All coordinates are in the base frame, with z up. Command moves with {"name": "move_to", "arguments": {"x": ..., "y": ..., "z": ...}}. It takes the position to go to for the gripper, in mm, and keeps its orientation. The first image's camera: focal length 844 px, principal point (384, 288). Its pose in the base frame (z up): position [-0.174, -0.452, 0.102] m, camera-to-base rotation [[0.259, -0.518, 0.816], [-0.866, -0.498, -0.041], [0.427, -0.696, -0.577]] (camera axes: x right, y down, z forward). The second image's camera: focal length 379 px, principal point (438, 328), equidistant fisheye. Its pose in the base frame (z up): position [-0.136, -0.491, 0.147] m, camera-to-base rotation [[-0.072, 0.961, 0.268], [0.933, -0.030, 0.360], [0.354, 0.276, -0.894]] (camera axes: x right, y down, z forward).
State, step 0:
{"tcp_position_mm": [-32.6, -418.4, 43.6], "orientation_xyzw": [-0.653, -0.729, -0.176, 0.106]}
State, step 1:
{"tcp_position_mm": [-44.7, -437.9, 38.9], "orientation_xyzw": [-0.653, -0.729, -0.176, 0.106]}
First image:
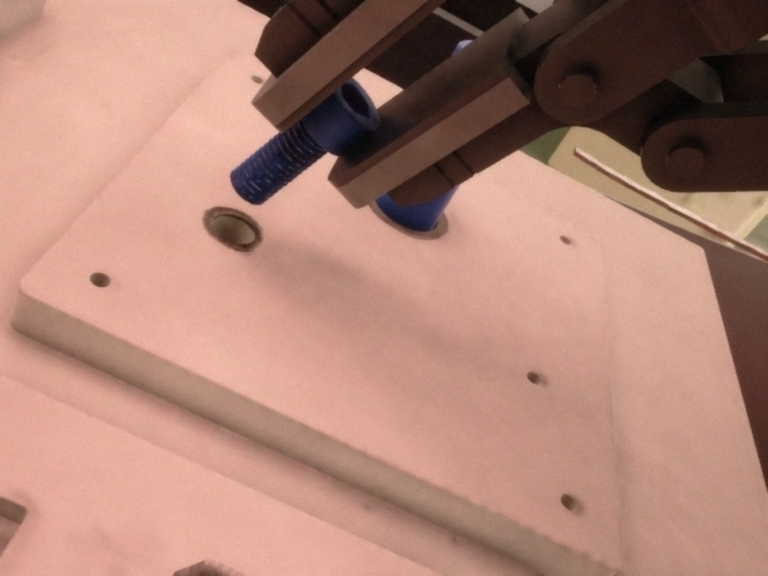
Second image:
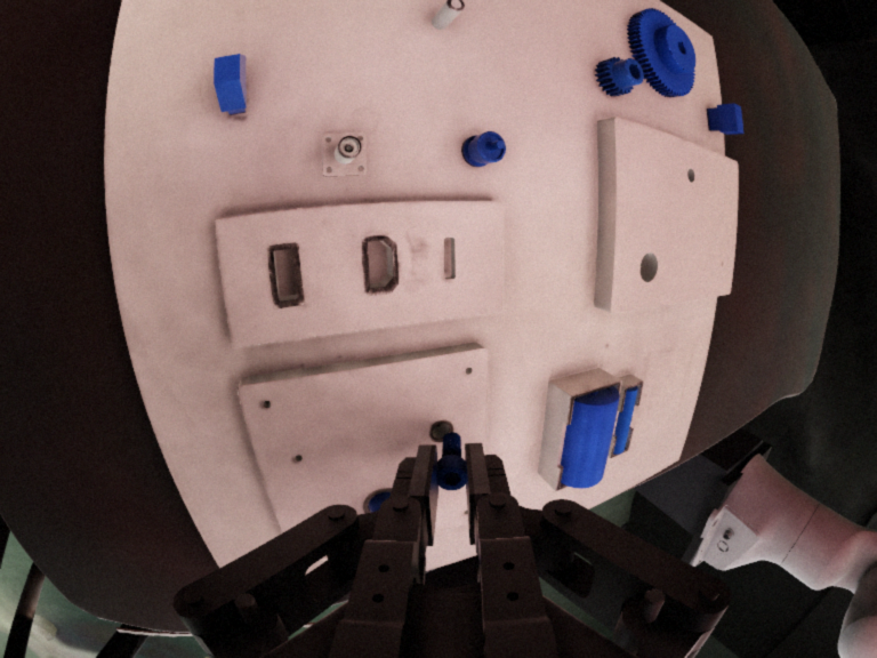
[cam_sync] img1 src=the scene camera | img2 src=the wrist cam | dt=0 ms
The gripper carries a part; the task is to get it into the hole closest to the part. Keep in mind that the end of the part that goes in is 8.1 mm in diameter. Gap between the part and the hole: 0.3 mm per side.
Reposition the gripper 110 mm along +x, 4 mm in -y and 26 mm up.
{"name": "move_to", "arguments": {"x": 65.3, "y": -441.9, "z": 64.9}}
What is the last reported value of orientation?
[-0.653, -0.729, -0.176, 0.106]
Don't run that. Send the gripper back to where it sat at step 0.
{"name": "move_to", "arguments": {"x": -32.6, "y": -418.4, "z": 43.6}}
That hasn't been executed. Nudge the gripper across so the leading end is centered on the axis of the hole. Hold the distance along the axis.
{"name": "move_to", "arguments": {"x": -41.9, "y": -438.3, "z": 38.9}}
